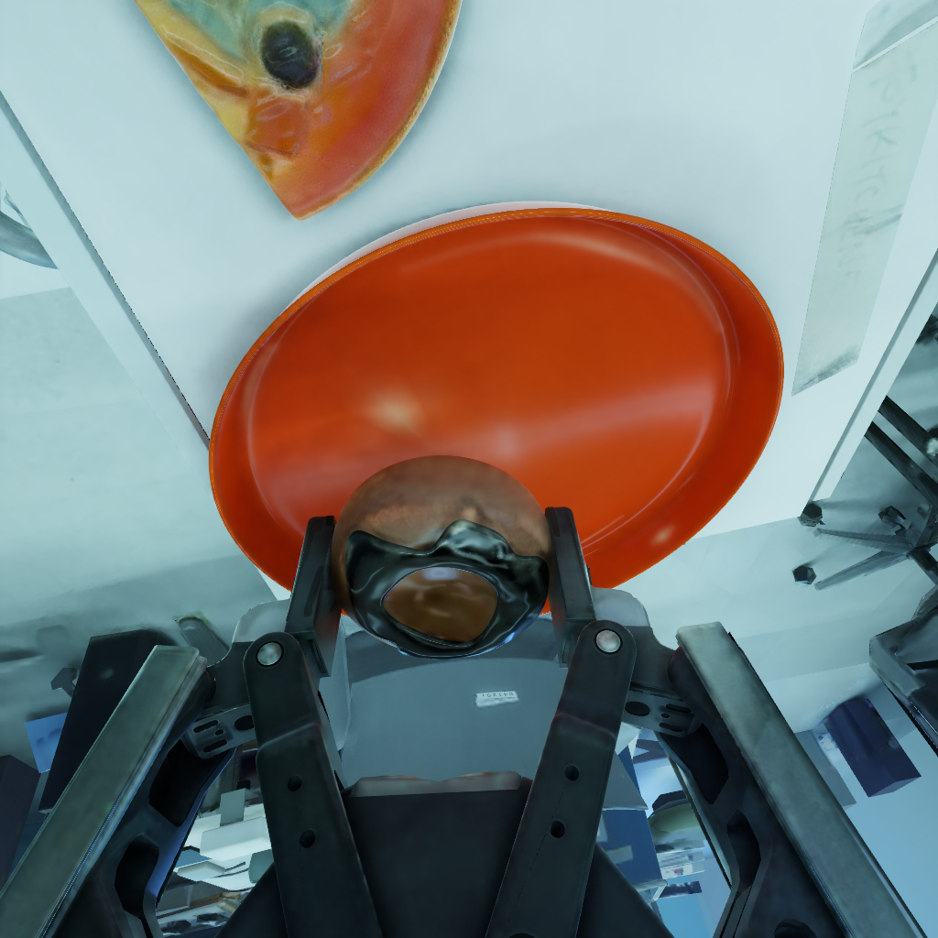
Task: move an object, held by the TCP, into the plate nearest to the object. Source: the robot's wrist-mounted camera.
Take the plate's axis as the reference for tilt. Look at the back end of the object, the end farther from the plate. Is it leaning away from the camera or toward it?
Toward it
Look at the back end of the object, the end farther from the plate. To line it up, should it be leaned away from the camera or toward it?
Away
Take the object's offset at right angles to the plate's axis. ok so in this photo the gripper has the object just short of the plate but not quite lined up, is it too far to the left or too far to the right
too far to the left
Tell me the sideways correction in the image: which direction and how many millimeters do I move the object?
Right, 23.1 mm
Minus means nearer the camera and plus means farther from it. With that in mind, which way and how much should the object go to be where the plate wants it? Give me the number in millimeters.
+13.0 mm
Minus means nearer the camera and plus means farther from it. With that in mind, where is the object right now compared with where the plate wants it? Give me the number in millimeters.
-13.0 mm
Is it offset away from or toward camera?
Toward
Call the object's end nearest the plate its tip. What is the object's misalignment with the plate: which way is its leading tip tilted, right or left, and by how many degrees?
Right, 7 degrees
